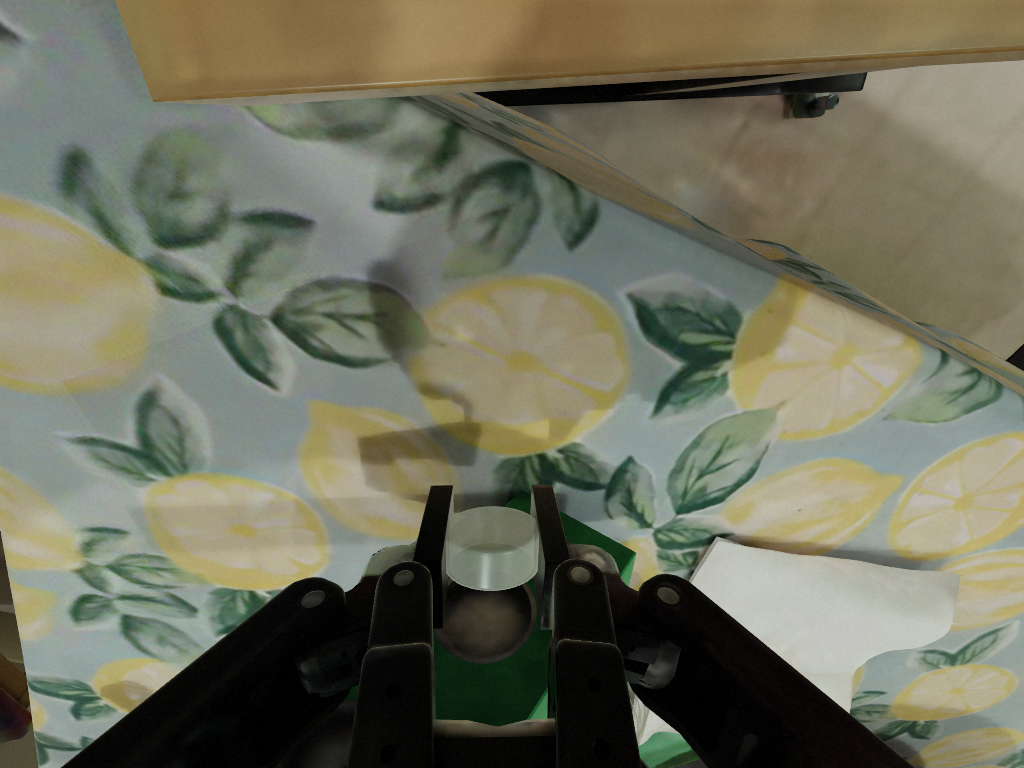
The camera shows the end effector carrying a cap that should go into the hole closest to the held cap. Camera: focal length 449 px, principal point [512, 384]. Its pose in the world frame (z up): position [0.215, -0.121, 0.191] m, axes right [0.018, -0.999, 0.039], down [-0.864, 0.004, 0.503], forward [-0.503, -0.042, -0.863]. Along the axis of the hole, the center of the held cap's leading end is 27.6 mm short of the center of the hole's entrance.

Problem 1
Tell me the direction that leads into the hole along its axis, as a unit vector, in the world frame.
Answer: [-1.00, 0.00, 0.00]
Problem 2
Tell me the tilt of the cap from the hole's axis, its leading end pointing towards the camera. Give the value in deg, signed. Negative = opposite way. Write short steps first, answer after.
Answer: If it were straight, the cap would be seen about 38° from end-on
It's seen about 60° from end-on
Its back end leans 60 - 38 = 22° farther from the camera, so its leading end points closer to the camera
So: 22
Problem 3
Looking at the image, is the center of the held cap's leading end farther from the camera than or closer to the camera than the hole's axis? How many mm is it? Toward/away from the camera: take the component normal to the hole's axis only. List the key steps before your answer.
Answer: Leading end at [492, 564], hole at [484, 609]
Gap along the axis ≈ 27.6 mm
Pushed straight in, it lands at [492, 620]
Its miss has a component of 12.0 px closer to the camera
Scale that way ≈ 2.92 px/mm
Offset = 12.0 / 2.92 = 4.1 mm
So: Closer, 4.1 mm
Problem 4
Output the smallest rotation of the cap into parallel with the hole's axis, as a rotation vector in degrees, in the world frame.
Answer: [0, -22, 0]
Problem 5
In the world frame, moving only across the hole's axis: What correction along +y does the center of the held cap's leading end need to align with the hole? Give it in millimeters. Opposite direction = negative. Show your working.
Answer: Move right ≈ -2.5 mm, along [0.00, -1.00, -0.02]
Move farther from the camera ≈ 4.1 mm, along [0.00, 0.02, -1.00]
y: -2.5 × -1.0 + 4.1 × 0.02 = 2.6 mm
So: 2.6
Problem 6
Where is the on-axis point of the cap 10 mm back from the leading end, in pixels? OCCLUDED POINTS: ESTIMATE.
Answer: [492, 531]
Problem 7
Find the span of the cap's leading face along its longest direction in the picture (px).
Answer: 97 px
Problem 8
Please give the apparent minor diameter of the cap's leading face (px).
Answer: 53 px
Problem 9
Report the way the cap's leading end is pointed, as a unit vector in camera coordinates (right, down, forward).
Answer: [-0.01, 0.99, 0.14]
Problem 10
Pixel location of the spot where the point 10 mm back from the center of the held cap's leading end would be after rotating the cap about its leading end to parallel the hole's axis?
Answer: [491, 540]
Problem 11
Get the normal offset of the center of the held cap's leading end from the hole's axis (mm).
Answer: 4.8 mm
